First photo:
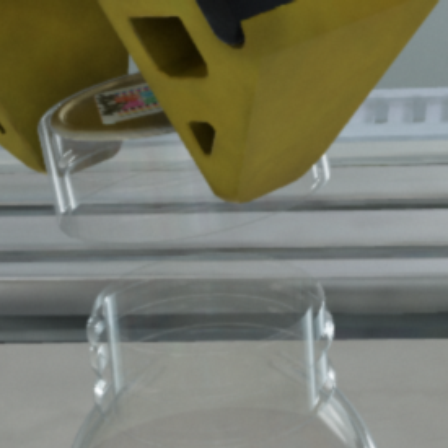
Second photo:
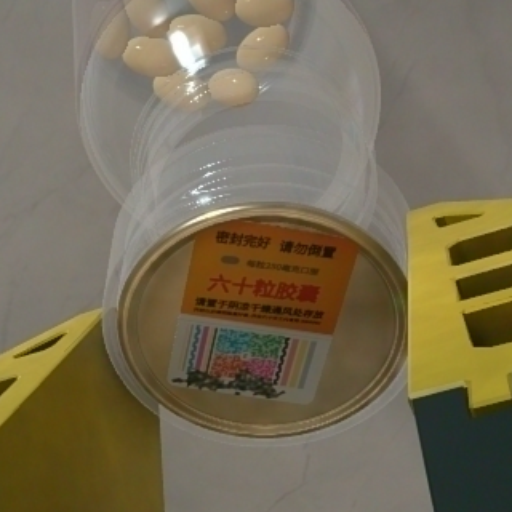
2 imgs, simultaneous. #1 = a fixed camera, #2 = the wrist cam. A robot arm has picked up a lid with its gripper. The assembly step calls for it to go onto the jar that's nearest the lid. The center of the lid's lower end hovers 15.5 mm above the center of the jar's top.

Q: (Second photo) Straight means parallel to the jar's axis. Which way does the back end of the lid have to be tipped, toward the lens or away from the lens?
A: Toward the lens
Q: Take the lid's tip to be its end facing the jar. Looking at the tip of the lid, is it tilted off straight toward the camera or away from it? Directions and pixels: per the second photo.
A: Toward
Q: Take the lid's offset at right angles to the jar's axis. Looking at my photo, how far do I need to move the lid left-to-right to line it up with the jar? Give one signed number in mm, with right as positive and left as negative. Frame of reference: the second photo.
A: +2.0 mm
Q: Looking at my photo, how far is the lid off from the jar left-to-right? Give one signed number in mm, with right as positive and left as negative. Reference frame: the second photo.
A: -2.0 mm
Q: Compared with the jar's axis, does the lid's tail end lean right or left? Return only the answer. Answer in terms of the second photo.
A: left
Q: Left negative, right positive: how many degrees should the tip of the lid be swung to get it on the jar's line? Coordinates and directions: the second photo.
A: -9°
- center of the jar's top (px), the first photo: [207, 300]
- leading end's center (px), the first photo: [193, 196]
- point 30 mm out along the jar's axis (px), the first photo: [191, 103]
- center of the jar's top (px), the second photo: [262, 199]
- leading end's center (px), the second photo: [265, 257]
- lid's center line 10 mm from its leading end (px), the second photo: [266, 305]
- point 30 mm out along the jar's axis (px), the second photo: [301, 317]
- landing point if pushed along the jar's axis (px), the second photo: [247, 201]
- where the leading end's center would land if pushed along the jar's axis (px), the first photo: [201, 295]
